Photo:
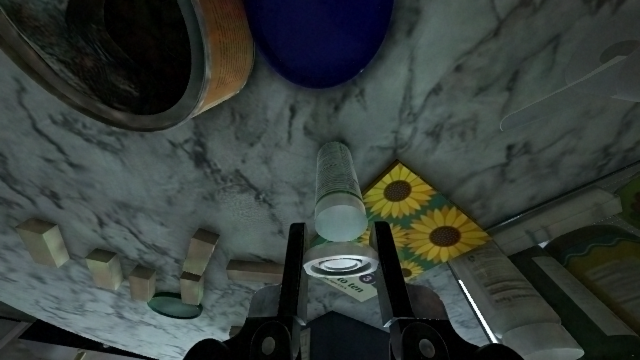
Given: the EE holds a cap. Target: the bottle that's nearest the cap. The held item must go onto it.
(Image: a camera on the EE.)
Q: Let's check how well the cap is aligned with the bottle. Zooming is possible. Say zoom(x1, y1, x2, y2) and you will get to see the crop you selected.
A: zoom(280, 170, 410, 300)
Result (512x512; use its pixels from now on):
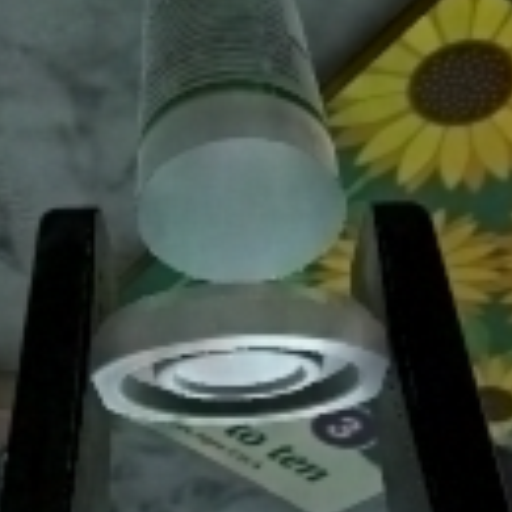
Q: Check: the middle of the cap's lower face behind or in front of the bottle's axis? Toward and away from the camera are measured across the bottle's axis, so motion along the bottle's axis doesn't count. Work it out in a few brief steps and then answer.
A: Leading end at (235, 333), bottle at (240, 217)
Gap along the axis ≈ 19.8 mm
Pushed straight on, it lands at (225, 206)
Its miss has a component of 12.0 px toward the viewer
Scale that way ≈ 5.14 px/mm
Offset = 12.0 / 5.14 = 2.3 mm
Answer: In front
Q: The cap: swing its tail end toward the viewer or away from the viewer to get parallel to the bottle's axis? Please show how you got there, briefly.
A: If it were straight, the cap would be seen about 55° from end-on
It's seen about 72° from end-on
Its tail end leans 72 - 55 = 17° away from the viewer, so its leading end points toward the viewer
Answer: Toward
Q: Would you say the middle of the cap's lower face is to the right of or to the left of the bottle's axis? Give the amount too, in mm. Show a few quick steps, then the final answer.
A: Leading end at (235, 333), bottle at (240, 217)
Gap along the axis ≈ 19.8 mm
Pushed straight on, it lands at (225, 206)
Its miss has a component of 13.9 px to the left
Scale that way ≈ 7.33 px/mm
Offset = 13.9 / 7.33 = 1.9 mm
Answer: 1.9 mm left
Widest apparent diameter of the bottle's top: 213 px
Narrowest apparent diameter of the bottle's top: 147 px
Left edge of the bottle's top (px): (134, 224)
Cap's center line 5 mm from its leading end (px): (238, 379)
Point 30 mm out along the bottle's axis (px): (260, 431)
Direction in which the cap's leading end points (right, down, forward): [-0.02, -0.77, 0.64]
